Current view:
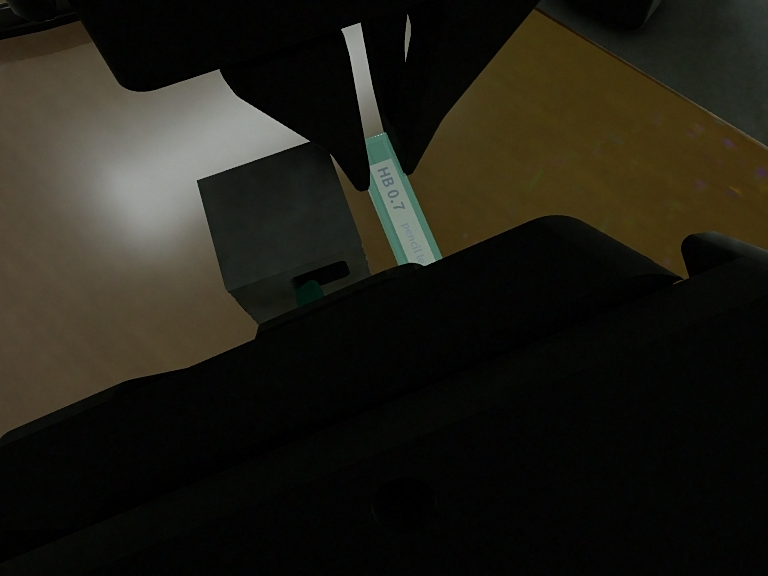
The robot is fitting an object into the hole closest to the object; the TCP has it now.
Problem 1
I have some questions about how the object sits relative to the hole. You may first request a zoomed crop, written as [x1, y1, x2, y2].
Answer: [220, 200, 370, 350]
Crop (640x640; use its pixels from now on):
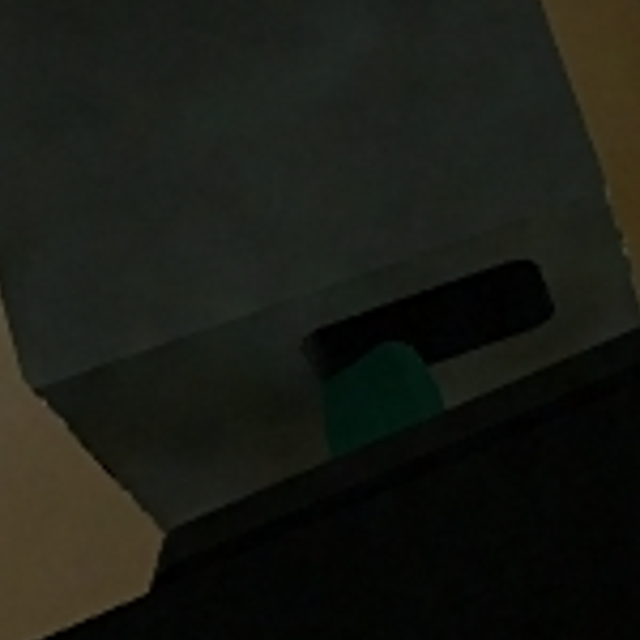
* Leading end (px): (367, 366)
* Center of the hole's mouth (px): (429, 328)
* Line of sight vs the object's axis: 65.5 deg
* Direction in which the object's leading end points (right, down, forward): [-0.32, -0.87, 0.38]
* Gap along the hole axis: 0.3 mm
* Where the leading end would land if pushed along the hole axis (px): (365, 360)

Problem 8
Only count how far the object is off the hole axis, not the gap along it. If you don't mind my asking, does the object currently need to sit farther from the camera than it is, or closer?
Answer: closer

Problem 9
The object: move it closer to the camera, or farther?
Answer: Closer

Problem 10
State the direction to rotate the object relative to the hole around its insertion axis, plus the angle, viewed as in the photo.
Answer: clockwise, 32.4°

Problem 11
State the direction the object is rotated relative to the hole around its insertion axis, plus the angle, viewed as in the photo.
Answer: counterclockwise, 32.4°
